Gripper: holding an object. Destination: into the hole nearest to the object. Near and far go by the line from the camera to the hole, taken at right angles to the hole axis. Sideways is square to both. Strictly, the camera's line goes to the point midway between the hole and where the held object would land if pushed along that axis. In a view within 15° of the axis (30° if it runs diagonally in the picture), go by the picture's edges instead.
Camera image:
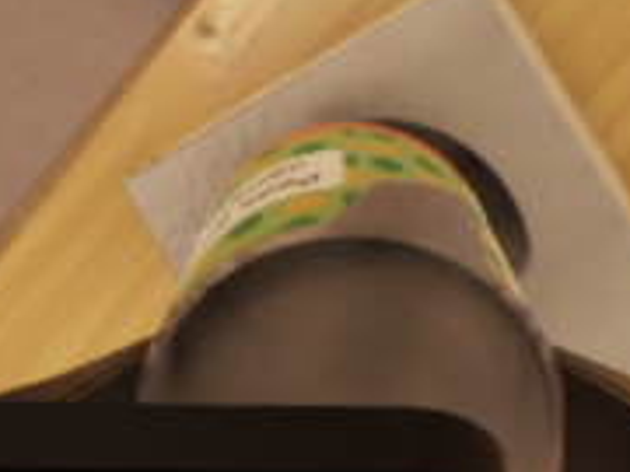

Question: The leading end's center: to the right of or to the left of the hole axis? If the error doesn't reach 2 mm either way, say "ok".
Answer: left
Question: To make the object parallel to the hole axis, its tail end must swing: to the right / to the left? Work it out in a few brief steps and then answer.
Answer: Leading end at (346, 265)
30 mm back along its center line: (347, 342)
If it were straight, that would be at (314, 332)
The difference has a component of 35.0 px to the right
At about 5.85 px/mm, that's 35.0 / 5.85 = 6.0 mm
Its tail end leans asin(6.0 / 30) = 12° that way, so its leading end points to the left
Answer: left
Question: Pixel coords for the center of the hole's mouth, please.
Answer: (386, 261)
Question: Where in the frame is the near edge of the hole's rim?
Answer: (441, 132)
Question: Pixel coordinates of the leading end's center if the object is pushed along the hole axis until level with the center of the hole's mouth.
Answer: (359, 238)
